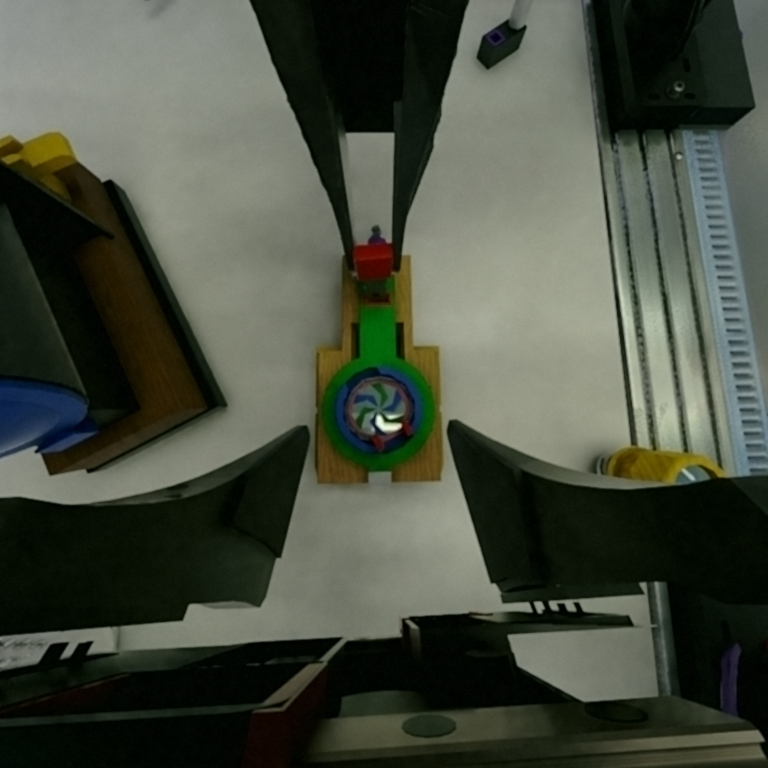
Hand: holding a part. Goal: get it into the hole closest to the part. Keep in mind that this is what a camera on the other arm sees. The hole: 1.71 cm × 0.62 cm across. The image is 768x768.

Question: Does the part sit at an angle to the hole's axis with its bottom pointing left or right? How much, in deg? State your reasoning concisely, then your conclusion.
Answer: Bottom at (375, 297)
50 mm back along its center line: (372, 253)
If it were straight, that would be at (374, 256)
The difference has a component of 1.6 px left
At about 1.76 px/mm, that's 1.6 / 1.76 = 0.9 mm
Its rear end leans asin(0.9 / 50) = 1° that way, so its bottom points right
Answer: 1 degree right
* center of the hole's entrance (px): (377, 298)
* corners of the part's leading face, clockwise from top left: (366, 296), (385, 294), (385, 298), (366, 300)
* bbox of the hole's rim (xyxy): [365, 294, 388, 302]
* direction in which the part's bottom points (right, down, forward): [0.00, 0.15, 0.99]
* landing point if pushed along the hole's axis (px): (376, 298)
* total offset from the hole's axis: 0.9 mm
